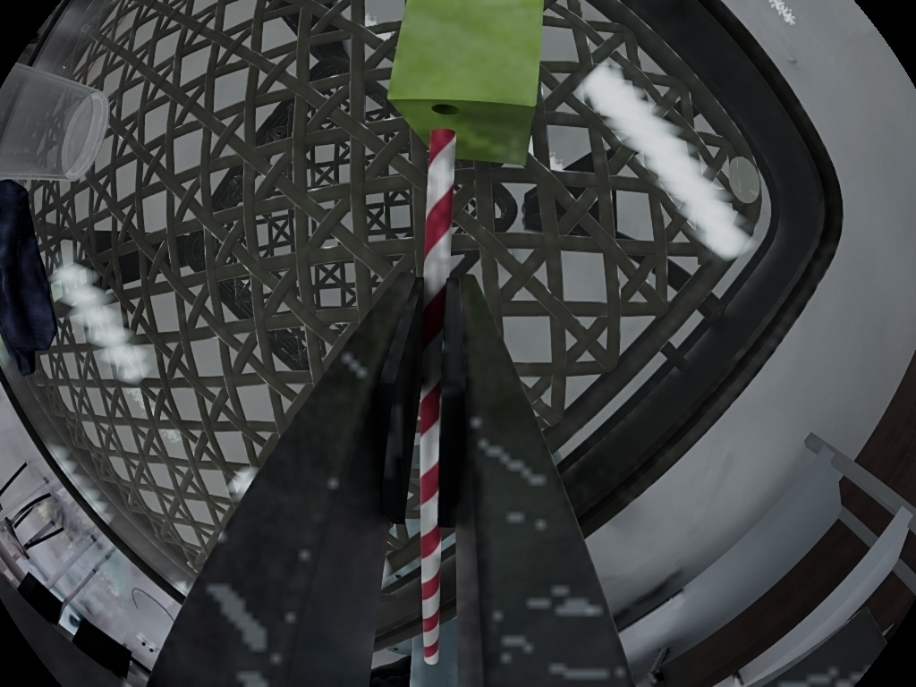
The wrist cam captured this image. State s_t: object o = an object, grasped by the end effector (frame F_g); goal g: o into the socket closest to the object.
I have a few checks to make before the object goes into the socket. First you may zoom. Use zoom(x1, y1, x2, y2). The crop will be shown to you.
zoom(390, 70, 540, 220)
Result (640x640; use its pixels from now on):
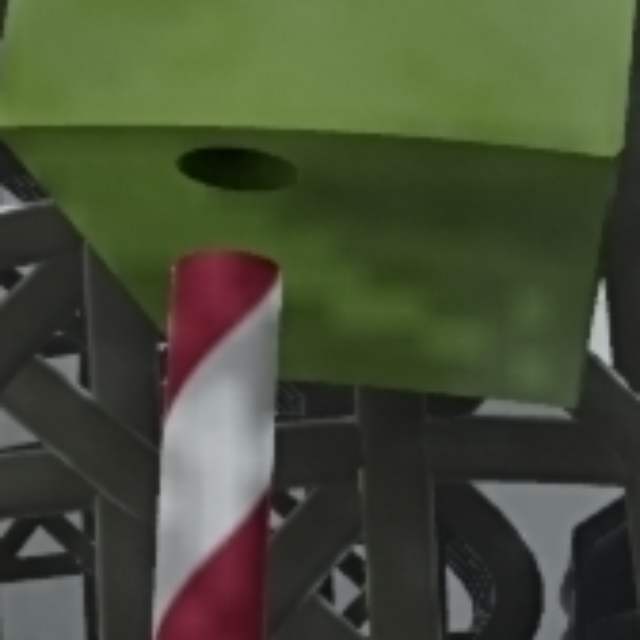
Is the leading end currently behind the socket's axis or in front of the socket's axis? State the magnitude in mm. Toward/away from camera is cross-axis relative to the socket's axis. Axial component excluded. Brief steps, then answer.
Leading end at (226, 269), socket at (238, 169)
Gap along the axis ≈ 6.7 mm
Pushed straight in, it lands at (240, 172)
Its miss has a component of 2.6 px away from the viewer
Scale that way ≈ 5.67 px/mm
Offset = 2.6 / 5.67 = 0.5 mm
Final answer: 0.5 mm behind
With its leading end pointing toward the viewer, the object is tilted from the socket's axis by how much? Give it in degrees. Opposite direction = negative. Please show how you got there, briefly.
Leading end at (226, 269)
10 mm back along its center line: (218, 419)
If it were straight, that would be at (207, 421)
The difference has a component of 2.4 px toward the viewer
At about 3.46 px/mm, that's 2.4 / 3.46 = 0.7 mm
Its tail end leans asin(0.7 / 10) = 4° that way, so its leading end points away from the viewer
Final answer: -4
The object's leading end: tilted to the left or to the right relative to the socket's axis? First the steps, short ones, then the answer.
Leading end at (226, 269)
10 mm back along its center line: (218, 419)
If it were straight, that would be at (207, 421)
The difference has a component of 11.3 px to the right
At about 16.72 px/mm, that's 11.3 / 16.72 = 0.7 mm
Its tail end leans asin(0.7 / 10) = 4° that way, so its leading end points to the left
Final answer: Left
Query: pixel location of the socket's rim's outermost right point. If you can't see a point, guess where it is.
(300, 177)
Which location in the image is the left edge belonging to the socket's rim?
(176, 163)
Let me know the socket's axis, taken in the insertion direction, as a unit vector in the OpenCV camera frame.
[0.11, -0.96, -0.26]
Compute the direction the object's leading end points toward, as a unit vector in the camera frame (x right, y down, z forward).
[0.04, -0.98, -0.19]
